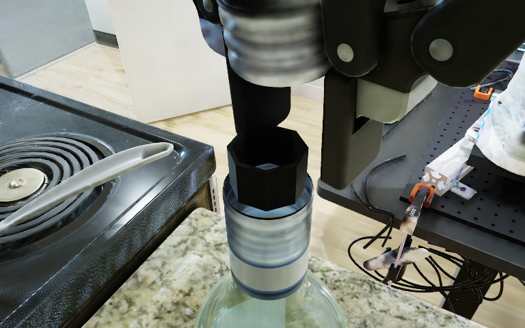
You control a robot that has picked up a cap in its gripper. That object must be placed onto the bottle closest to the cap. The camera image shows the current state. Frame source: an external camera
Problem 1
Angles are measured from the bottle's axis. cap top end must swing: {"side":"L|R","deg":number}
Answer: {"side":"R","deg":6}

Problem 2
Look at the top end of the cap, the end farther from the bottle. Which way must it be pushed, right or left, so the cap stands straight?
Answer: Right

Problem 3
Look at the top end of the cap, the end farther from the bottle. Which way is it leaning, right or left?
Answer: Left

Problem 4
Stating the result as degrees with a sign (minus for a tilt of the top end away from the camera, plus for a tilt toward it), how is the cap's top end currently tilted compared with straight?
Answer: +7°

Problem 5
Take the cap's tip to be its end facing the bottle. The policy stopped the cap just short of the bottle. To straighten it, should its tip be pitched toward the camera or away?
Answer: Its tip should be pitched toward the camera.

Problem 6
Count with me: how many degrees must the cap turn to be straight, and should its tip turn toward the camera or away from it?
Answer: 7 degrees, toward the camera.

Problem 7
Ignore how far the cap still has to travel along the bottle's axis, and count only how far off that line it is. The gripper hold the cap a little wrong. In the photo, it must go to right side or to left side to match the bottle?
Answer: Left side

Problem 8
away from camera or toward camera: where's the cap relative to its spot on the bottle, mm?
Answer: away from camera, 1.2 mm

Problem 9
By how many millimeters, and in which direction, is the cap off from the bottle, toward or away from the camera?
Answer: 1.2 mm away from the camera

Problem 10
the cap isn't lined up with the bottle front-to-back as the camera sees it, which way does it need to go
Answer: forward, toward the camera
